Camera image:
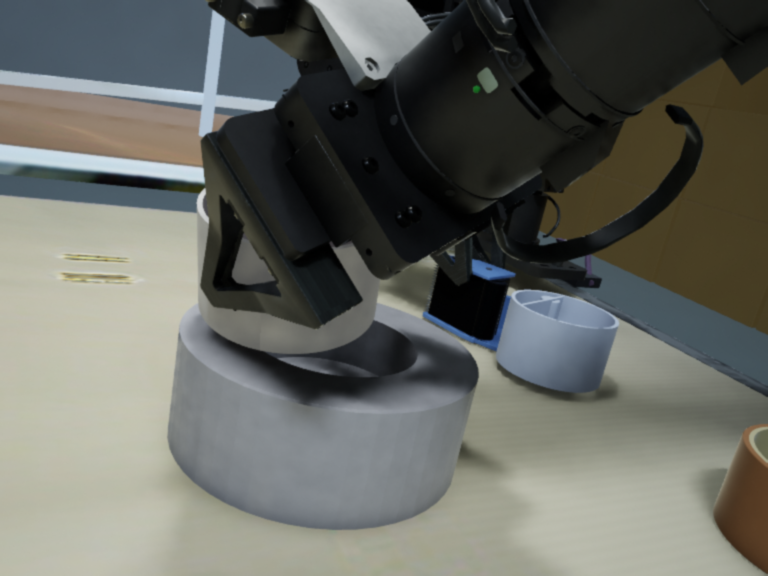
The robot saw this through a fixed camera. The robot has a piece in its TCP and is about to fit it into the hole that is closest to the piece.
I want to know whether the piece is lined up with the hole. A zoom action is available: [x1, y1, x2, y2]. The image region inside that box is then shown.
[10, 10, 460, 460]
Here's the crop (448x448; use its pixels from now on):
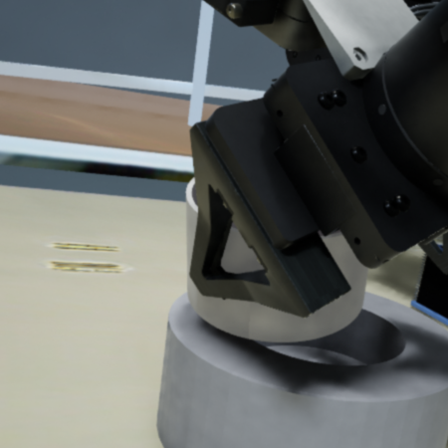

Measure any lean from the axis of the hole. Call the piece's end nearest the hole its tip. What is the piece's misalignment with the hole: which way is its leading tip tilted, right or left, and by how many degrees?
Right, 4 degrees

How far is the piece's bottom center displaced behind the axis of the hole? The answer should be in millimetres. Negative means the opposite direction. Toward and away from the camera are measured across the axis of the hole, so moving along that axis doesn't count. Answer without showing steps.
-1.4

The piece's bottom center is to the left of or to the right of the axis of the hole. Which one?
left

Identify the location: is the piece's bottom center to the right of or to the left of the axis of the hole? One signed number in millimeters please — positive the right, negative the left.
-23.4

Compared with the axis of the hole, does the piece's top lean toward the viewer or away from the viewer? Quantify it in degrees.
toward, 14°
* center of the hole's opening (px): (322, 326)
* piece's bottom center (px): (277, 289)
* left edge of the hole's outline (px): (236, 312)
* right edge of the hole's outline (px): (405, 340)
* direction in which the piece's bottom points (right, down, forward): [-0.13, 0.85, 0.51]
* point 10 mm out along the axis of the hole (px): (325, 307)
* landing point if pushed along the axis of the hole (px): (272, 319)
